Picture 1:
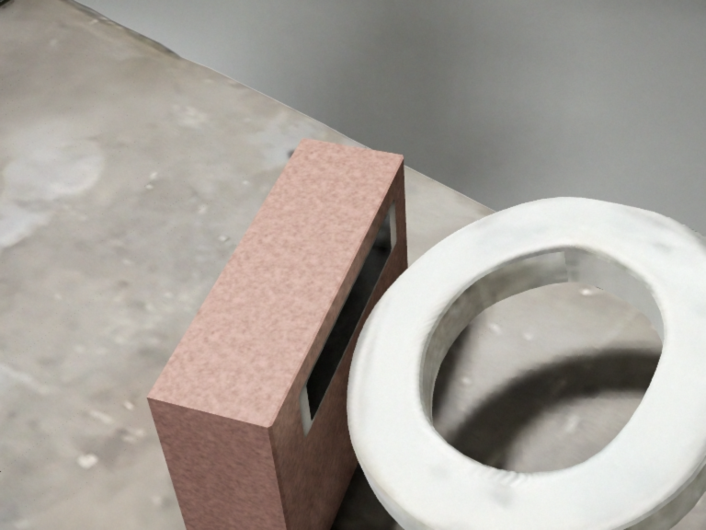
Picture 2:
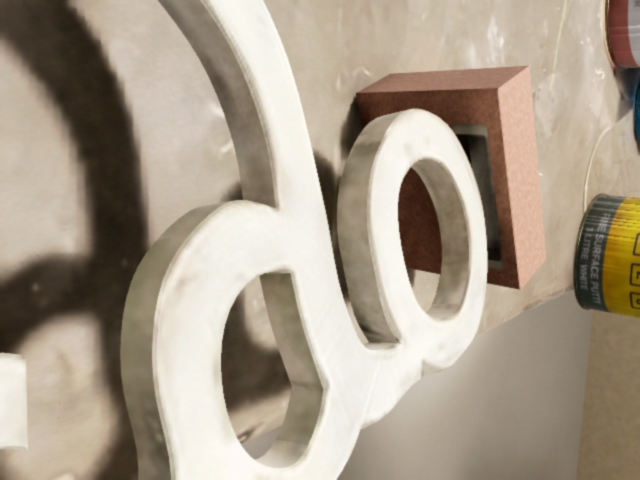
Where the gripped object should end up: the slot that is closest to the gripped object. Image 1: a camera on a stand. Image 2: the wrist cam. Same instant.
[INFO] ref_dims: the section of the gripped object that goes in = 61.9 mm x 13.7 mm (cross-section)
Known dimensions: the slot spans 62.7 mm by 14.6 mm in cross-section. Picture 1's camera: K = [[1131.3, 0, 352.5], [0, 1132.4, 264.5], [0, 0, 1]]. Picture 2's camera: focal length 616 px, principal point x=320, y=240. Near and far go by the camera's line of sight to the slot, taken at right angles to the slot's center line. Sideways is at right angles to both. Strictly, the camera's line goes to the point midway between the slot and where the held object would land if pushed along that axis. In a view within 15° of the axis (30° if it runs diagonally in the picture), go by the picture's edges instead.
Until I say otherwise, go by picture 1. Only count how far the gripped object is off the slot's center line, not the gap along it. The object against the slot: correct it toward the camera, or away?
away
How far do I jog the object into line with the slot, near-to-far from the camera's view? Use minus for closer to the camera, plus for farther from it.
+2 mm
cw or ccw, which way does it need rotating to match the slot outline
cw
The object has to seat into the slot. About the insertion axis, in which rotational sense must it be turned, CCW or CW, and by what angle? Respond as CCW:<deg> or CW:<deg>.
CW:10
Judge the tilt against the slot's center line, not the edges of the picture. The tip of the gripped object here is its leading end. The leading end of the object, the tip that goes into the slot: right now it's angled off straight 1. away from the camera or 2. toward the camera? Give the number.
1
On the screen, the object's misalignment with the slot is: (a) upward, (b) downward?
(b) downward
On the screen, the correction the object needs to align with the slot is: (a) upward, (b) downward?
(a) upward
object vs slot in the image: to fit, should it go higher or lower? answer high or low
high
